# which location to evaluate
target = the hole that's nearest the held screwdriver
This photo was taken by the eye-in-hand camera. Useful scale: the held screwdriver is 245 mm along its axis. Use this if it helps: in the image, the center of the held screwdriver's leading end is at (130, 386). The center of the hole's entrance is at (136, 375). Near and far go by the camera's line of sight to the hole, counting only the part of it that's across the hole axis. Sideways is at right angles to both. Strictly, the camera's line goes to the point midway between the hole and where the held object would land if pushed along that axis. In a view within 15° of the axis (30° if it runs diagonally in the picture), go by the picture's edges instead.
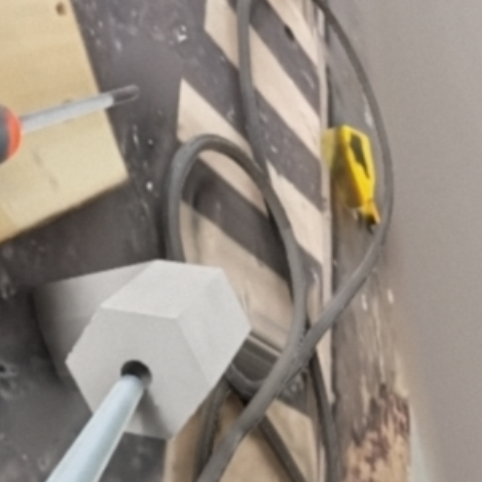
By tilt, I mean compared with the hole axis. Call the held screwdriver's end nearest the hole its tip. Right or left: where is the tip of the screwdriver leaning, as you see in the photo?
left

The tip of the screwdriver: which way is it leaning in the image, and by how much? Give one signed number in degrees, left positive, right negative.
4°

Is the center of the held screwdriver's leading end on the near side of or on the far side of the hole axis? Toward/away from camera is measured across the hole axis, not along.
far side

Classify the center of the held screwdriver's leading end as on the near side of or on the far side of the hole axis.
far side

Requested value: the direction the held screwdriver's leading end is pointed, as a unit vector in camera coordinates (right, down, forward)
[0.03, 0.06, 1.00]

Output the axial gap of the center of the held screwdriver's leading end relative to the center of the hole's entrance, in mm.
3.3 mm

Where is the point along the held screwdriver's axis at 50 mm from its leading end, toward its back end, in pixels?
(97, 448)

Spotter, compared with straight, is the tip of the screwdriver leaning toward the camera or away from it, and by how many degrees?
Away from the camera, 16°

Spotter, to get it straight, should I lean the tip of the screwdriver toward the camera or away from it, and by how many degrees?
Toward the camera, 16°

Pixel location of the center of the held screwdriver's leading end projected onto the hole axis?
(131, 380)

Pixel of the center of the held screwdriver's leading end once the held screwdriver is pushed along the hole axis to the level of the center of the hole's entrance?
(134, 381)
